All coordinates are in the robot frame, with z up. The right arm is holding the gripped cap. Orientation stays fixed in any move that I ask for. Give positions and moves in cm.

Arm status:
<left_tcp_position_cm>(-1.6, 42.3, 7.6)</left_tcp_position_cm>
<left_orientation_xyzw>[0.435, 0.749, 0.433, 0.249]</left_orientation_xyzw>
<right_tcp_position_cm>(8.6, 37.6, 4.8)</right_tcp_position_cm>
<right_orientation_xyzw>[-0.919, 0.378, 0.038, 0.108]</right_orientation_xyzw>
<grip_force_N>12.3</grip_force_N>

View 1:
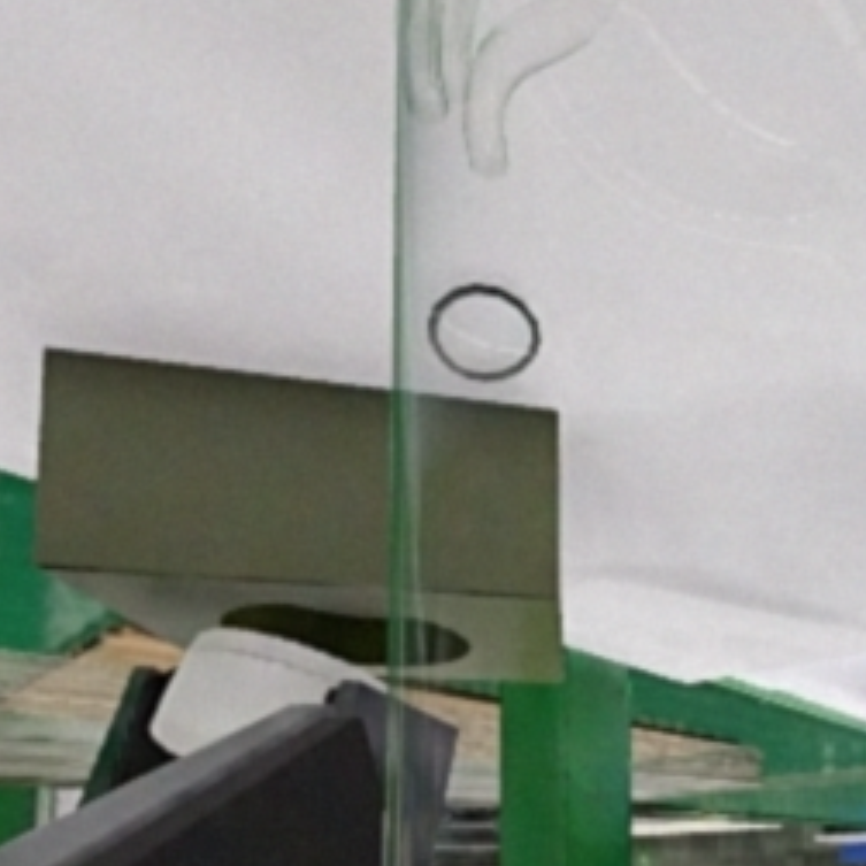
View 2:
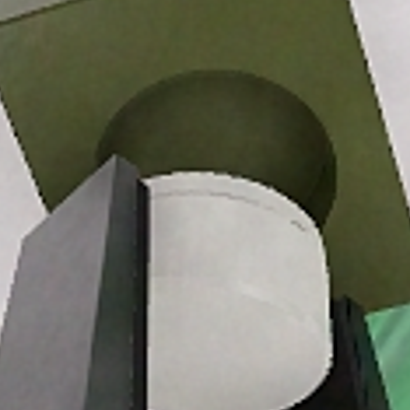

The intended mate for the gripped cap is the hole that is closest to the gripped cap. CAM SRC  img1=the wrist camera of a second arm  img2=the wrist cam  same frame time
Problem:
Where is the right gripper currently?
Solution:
(8.6, 37.6, 4.8)
